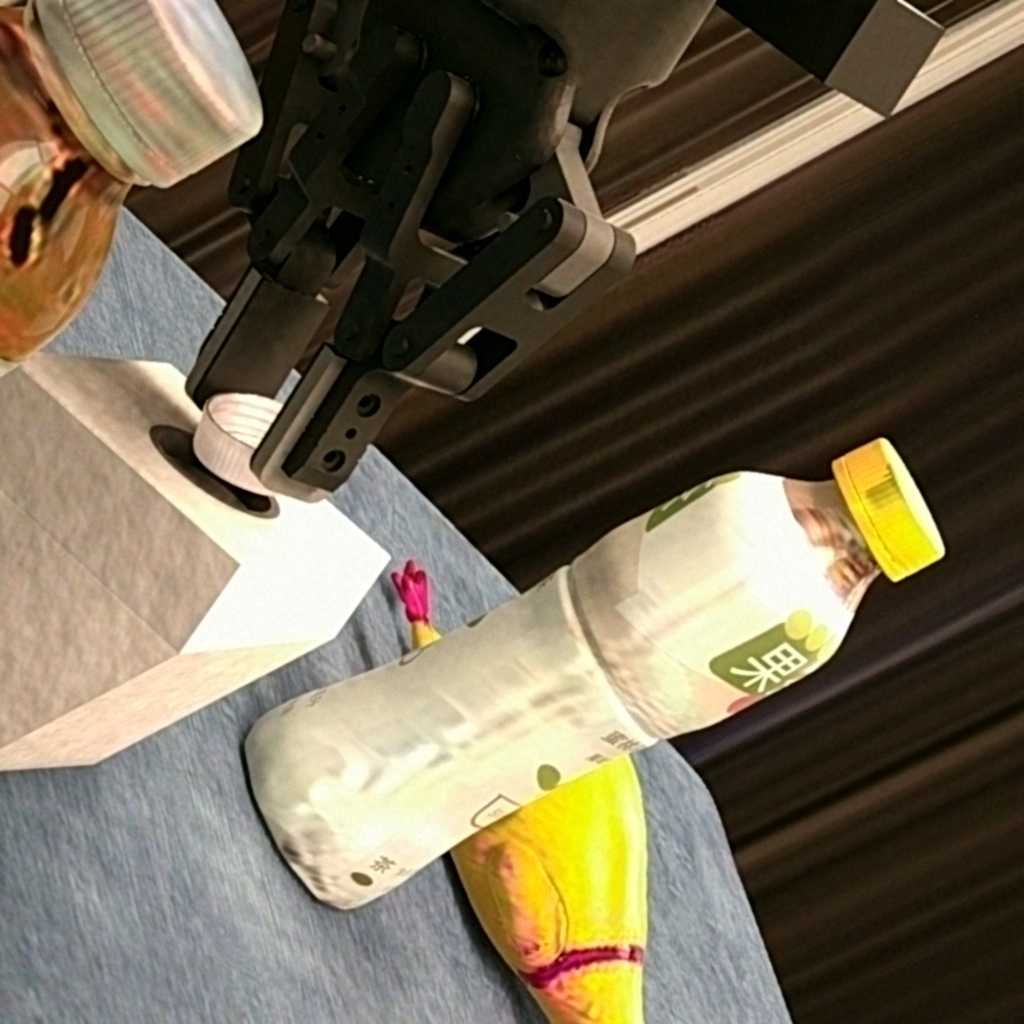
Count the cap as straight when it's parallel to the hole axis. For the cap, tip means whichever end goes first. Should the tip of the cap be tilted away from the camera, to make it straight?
No
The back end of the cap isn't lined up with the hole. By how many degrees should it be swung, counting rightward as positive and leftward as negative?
+12.6°
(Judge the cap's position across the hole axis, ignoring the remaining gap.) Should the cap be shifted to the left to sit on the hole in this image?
Yes
